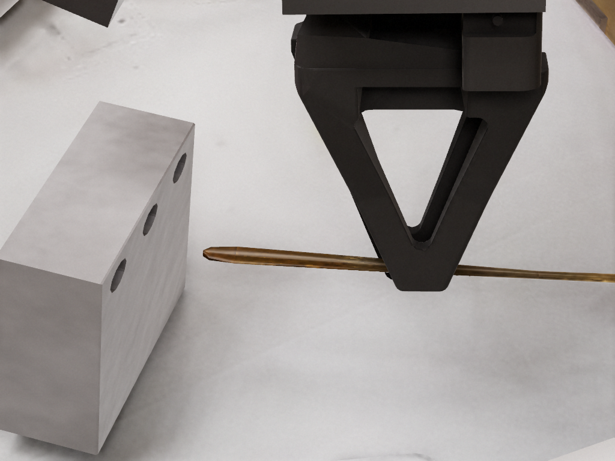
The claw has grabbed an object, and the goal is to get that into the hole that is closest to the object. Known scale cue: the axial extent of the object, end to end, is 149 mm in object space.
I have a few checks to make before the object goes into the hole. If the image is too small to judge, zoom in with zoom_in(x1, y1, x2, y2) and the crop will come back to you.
zoom_in(90, 110, 300, 320)
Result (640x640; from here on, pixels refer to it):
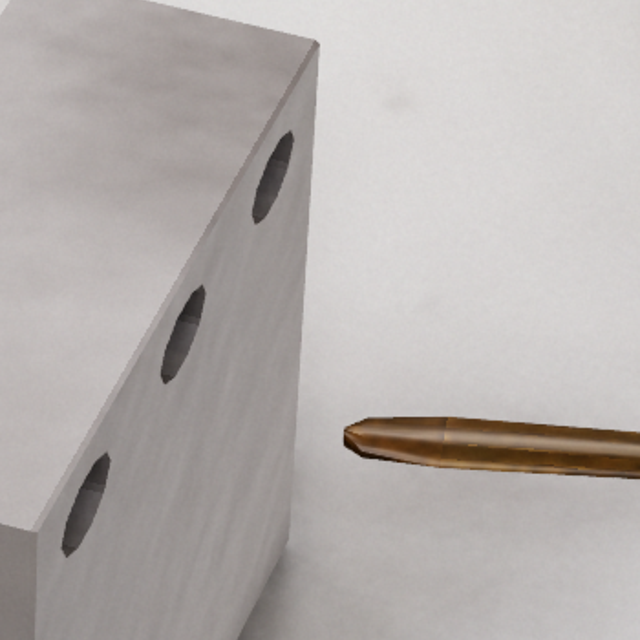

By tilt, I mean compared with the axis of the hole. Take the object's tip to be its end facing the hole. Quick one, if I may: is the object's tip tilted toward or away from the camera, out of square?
Toward

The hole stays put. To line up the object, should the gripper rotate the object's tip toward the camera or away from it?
Rotate the tip 6° away from the camera.

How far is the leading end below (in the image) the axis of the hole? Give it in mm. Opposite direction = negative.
+5.8

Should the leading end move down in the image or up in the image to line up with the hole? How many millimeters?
up, 5.8 mm

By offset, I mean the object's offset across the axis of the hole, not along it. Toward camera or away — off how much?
5.7 mm away from the camera.

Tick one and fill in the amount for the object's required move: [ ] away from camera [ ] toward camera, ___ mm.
Toward camera, 5.7 mm

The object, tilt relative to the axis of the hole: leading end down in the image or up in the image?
down

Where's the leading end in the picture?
(343,436)

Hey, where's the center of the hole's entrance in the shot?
(183,335)

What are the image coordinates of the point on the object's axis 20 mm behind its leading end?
(550,449)

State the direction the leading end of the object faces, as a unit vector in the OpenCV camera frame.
[-1.00, -0.06, 0.04]

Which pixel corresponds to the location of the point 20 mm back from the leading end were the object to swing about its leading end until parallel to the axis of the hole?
(542,485)

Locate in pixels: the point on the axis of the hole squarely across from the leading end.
(346,375)

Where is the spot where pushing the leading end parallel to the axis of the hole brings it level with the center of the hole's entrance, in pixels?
(182,396)

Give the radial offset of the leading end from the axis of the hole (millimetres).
8.1 mm
